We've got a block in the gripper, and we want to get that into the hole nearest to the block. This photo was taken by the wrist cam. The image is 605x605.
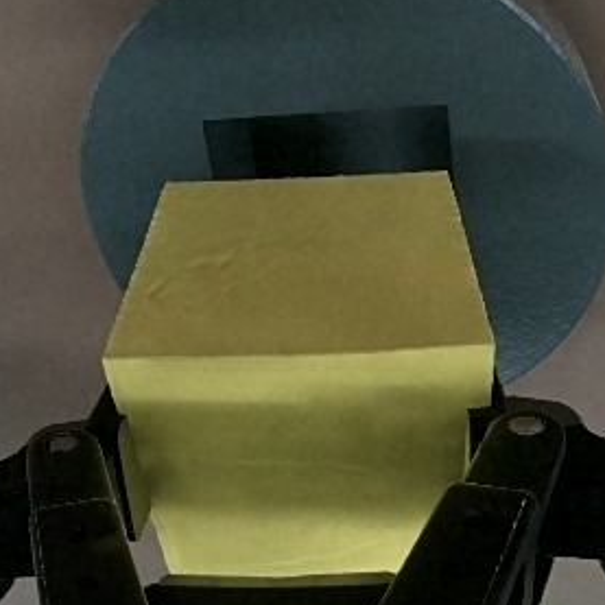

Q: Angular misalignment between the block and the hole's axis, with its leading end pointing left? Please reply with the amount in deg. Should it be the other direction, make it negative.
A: 9
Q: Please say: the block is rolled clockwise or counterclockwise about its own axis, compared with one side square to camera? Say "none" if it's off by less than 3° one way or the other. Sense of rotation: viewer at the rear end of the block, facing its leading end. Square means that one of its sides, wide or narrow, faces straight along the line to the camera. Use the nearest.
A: Counterclockwise
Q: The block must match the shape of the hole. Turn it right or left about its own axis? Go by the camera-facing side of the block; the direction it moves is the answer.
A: Left
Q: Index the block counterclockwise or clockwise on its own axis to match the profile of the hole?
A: Counterclockwise
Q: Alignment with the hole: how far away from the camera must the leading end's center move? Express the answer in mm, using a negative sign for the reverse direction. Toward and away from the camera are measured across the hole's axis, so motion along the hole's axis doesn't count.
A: 0
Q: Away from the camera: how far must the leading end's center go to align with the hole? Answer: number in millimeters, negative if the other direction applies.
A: 0
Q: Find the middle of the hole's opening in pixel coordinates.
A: (335, 220)
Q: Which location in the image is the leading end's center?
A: (313, 288)
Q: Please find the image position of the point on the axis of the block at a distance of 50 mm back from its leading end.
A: (308, 445)
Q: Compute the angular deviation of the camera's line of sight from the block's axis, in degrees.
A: 36°
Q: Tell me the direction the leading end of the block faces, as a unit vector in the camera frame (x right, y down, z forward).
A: [-0.03, -0.42, 0.91]
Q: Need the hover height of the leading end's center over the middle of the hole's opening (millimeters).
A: 32 mm
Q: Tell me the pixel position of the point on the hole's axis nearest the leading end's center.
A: (313, 289)
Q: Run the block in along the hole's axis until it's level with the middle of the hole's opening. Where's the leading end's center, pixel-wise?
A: (335, 219)
